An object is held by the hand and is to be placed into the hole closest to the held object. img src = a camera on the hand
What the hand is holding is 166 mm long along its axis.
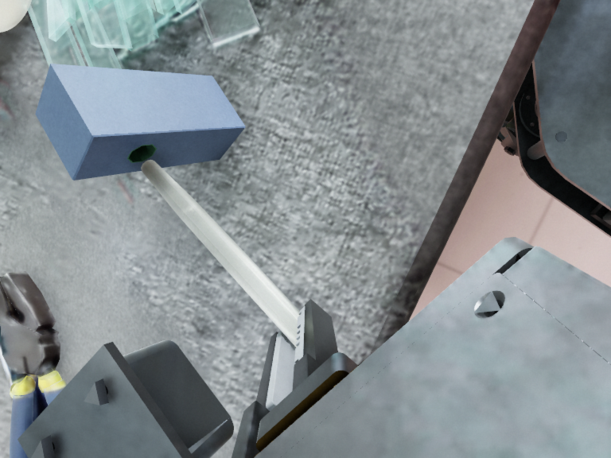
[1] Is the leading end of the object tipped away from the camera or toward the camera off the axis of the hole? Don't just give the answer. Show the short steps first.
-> If it were straight, the object would be seen about 63° from end-on
It's seen about 61° from end-on
Its tail end leans 63 - 61 = 2° toward the camera, so its leading end points away from the camera
Answer: away
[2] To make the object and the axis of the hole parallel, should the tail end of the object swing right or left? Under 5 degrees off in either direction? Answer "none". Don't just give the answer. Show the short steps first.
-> Leading end at [146, 164]
50 mm back along its center line: [222, 246]
If it were straight, that would be at [204, 260]
The difference has a component of 22.2 px right
At about 2.44 px/mm, that's 22.2 / 2.44 = 9.1 mm
Its tail end leans asin(9.1 / 50) = 10° that way, so its leading end points left
Answer: left
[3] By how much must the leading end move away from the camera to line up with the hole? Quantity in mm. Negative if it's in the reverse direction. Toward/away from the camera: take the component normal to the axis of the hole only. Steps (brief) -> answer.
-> Leading end at [146, 164], hole at [142, 153]
Gap along the axis ≈ 1.1 mm
Pushed straight in, it lands at [145, 162]
Its miss has a component of 9.6 px away from the camera
Scale that way ≈ 1.14 px/mm
Offset = 9.6 / 1.14 = 8.4 mm
Answer: -8.4
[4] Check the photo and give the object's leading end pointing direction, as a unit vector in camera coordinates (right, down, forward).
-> [-0.69, -0.71, 0.14]
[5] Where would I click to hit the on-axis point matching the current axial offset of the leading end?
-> [143, 155]
